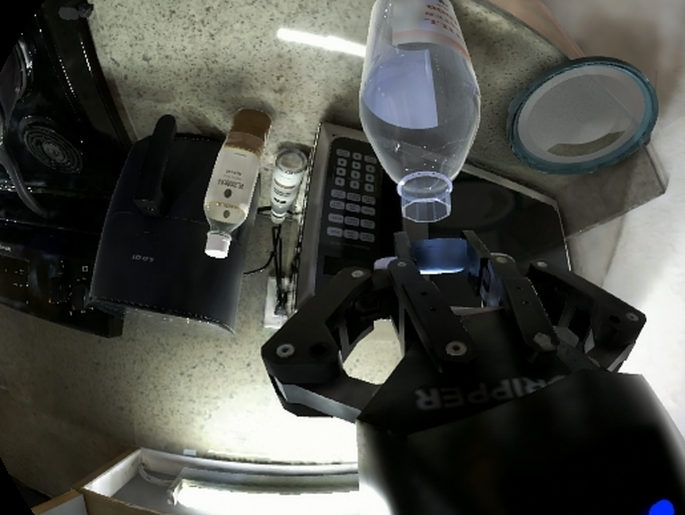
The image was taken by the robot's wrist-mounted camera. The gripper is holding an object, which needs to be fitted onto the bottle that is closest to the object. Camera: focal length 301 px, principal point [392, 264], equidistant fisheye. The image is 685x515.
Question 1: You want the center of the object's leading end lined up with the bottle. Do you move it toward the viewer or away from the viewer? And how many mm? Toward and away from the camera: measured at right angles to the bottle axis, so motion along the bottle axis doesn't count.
11.5 mm toward

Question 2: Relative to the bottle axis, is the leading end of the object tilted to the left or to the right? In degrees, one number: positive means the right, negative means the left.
-1

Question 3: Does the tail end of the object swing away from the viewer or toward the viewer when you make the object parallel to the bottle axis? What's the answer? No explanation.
Toward

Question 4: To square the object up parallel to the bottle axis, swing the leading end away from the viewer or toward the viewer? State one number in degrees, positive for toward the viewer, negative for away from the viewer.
-15

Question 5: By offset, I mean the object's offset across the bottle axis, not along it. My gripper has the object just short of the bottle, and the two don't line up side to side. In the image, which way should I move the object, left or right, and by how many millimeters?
Left, 4.5 mm
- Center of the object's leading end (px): [436, 242]
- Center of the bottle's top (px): [426, 211]
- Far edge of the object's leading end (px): [435, 245]
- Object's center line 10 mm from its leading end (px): [437, 260]
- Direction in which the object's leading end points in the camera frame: [-0.05, -1.00, 0.06]
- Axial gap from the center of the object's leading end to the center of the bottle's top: 13.0 mm
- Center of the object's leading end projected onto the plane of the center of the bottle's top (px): [435, 220]
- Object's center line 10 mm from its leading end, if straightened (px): [436, 259]
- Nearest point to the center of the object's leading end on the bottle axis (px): [427, 234]
